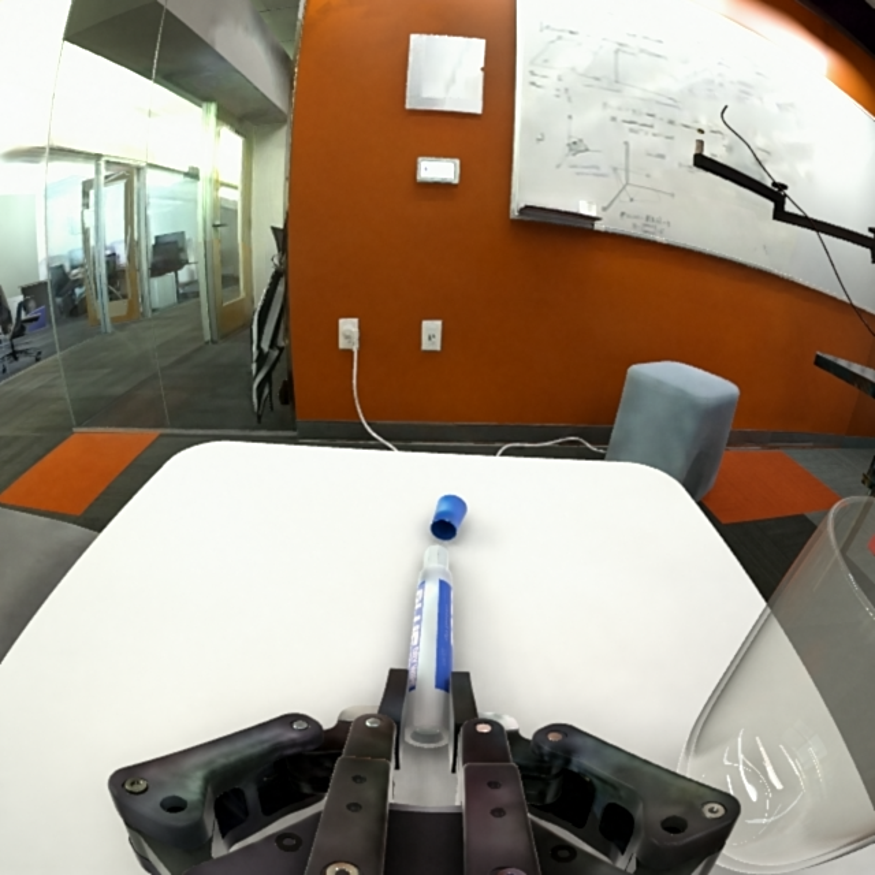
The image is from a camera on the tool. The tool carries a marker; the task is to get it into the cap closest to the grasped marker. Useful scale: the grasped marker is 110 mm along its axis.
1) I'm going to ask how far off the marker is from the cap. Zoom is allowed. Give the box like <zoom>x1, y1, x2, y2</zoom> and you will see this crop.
<zoom>390, 490, 530, 630</zoom>
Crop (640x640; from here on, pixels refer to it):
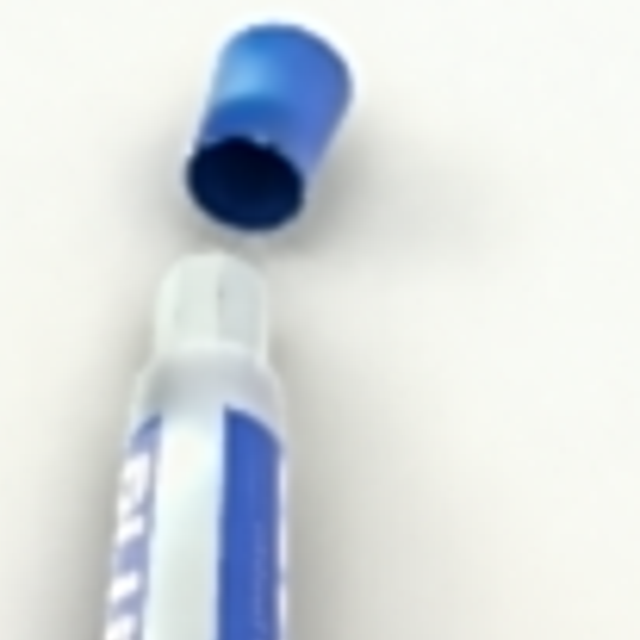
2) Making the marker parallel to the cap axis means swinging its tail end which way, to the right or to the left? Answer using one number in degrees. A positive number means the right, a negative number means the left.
-10.3
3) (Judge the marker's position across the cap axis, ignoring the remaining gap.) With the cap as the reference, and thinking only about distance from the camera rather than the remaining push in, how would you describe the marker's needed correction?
Closer to the camera
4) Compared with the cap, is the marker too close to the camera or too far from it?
Too far
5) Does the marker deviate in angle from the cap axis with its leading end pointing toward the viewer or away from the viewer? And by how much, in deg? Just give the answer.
7.4° away
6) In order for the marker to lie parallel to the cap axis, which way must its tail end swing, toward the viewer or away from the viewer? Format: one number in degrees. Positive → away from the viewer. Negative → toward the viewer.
7.4
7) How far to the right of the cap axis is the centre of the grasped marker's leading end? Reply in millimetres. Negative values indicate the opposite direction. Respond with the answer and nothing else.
1.2
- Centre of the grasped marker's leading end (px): [213, 294]
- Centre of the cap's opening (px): [244, 184]
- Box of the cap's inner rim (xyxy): [189, 137, 300, 229]
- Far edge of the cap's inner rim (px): [229, 225]
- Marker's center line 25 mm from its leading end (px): [206, 429]
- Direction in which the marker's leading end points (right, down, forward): [0.03, -0.36, 0.93]
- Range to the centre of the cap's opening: 24.4 cm
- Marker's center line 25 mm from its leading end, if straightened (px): [159, 437]
